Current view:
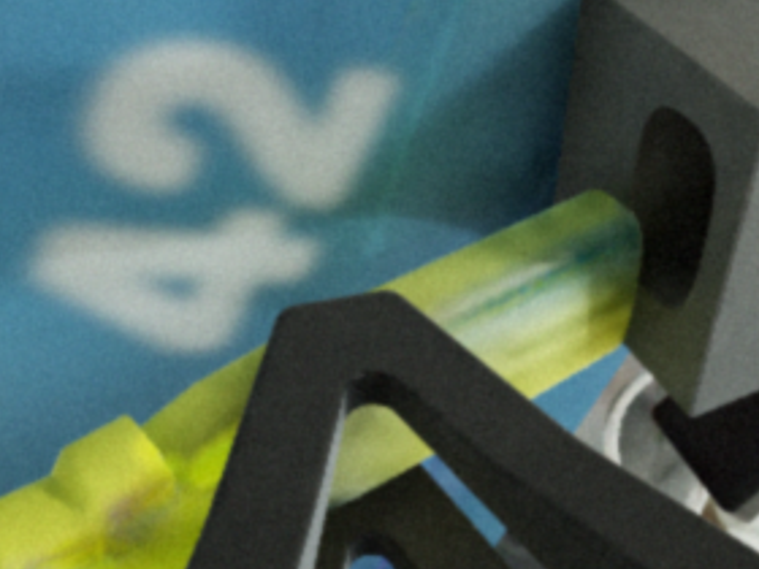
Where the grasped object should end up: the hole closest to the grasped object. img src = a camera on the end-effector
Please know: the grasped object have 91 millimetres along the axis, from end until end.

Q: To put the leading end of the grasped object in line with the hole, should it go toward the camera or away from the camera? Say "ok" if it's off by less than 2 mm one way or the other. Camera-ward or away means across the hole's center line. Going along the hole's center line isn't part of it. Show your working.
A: Leading end at (614, 265), hole at (667, 211)
Gap along the axis ≈ 2.0 mm
Pushed straight in, it lands at (624, 262)
Its miss has a component of 55.1 px away from the camera
Scale that way ≈ 3.72 px/mm
Offset = 55.1 / 3.72 = 14.8 mm
Final answer: Toward

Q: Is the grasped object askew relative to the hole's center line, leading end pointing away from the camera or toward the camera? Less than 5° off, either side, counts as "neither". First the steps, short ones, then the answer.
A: If it were straight, the grasped object would be seen about 59° from end-on
It's seen about 52° from end-on
Its tail end leans 59 - 52 = 7° toward the camera, so its leading end points away from the camera
Final answer: Away

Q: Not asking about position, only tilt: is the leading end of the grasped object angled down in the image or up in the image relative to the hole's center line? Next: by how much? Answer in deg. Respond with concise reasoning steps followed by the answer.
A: Leading end at (614, 265)
50 mm back along its center line: (331, 409)
If it were straight, that would be at (297, 364)
The difference has a component of 50.8 px down in the image
At about 7.9 px/mm, that's 50.8 / 7.9 = 6.4 mm
Its tail end leans asin(6.4 / 50) = 7° that way, so its leading end points up in the image
Final answer: Up, 7°
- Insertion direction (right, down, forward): [0.84, -0.24, 0.49]
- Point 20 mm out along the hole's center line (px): (546, 246)
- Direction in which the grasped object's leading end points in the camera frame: [0.72, -0.34, 0.60]
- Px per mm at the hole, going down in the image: 7.1
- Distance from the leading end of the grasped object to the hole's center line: 15.8 mm
